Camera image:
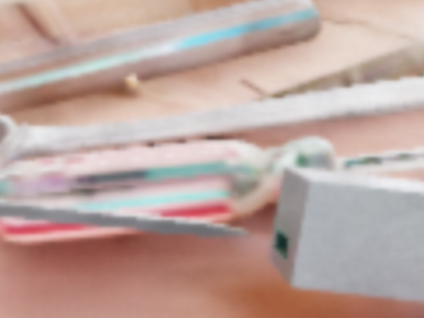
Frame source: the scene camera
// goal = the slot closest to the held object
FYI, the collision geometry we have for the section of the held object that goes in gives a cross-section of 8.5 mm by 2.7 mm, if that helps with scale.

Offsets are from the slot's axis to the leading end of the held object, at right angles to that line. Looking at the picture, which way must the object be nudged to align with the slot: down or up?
Down
